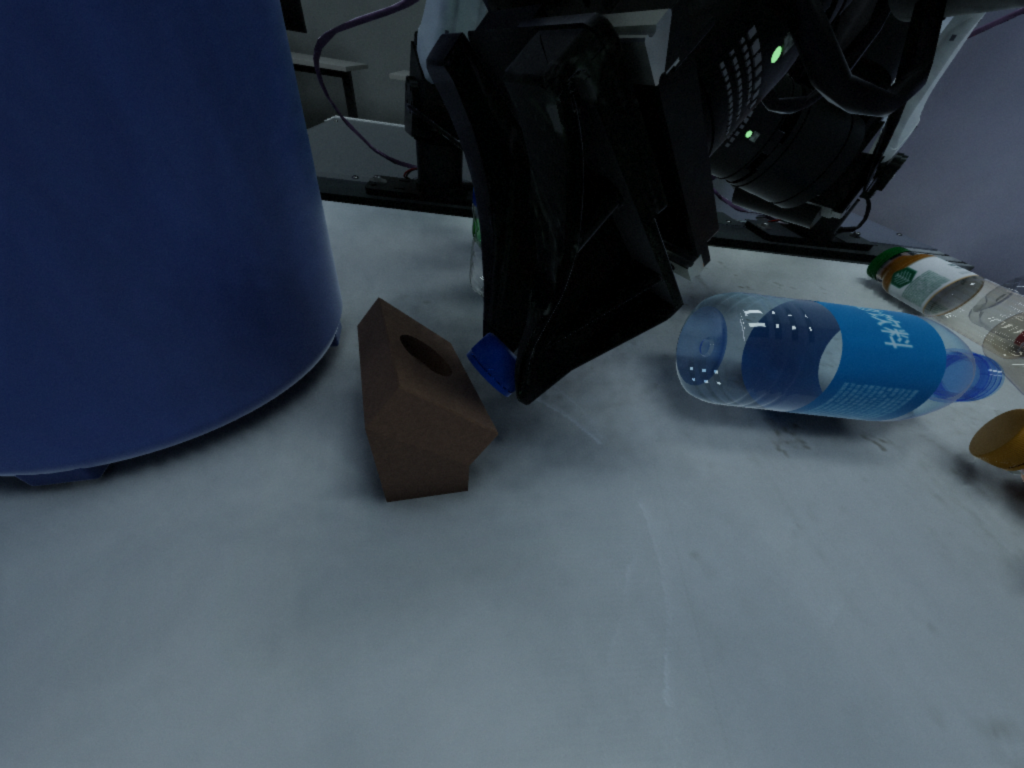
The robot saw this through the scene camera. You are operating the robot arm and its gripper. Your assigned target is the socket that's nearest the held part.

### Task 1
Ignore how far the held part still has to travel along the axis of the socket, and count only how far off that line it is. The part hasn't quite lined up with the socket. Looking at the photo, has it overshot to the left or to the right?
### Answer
It has overshot to the right.
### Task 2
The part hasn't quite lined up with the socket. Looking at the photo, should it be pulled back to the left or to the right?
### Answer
It should be pulled back to the left.
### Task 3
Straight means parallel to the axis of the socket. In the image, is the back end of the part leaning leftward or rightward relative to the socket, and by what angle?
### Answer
Rightward, 5°
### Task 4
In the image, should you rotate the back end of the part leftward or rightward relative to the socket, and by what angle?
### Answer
Leftward, 5°
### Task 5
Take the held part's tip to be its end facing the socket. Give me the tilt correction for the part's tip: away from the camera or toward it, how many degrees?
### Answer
Away from the camera, 4°
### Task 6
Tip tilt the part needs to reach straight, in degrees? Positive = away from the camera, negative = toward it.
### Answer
+4°
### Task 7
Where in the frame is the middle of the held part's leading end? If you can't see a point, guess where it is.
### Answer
[487, 375]
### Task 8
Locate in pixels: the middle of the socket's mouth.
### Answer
[427, 355]
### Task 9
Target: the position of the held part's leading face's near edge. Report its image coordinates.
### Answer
[487, 380]
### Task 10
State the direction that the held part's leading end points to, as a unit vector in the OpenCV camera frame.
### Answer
[-0.72, 0.68, 0.11]
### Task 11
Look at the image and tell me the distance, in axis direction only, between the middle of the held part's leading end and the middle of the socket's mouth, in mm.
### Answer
12 mm
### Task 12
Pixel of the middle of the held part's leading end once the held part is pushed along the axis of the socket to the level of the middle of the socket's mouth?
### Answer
[472, 393]
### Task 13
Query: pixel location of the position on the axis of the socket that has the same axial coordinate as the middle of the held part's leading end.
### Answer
[442, 336]
